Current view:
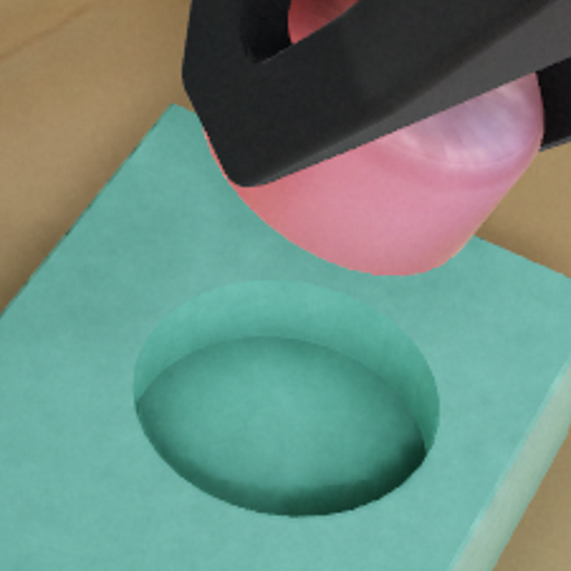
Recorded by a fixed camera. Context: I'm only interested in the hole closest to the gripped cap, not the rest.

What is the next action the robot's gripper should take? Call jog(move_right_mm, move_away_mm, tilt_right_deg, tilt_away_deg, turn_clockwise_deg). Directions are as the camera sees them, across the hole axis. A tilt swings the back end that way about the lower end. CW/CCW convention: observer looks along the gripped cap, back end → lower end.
jog(-1.4, -10.8, -20, -1, 0)

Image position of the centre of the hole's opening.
(288, 394)

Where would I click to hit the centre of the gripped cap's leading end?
(341, 151)

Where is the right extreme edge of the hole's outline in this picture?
(440, 418)

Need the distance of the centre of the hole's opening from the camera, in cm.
28.5 cm

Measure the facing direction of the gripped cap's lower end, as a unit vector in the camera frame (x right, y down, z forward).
[-0.52, 0.56, 0.64]

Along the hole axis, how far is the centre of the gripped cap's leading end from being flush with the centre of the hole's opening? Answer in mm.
28.5 mm

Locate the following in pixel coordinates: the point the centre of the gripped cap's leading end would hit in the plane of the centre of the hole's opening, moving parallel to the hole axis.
(312, 324)
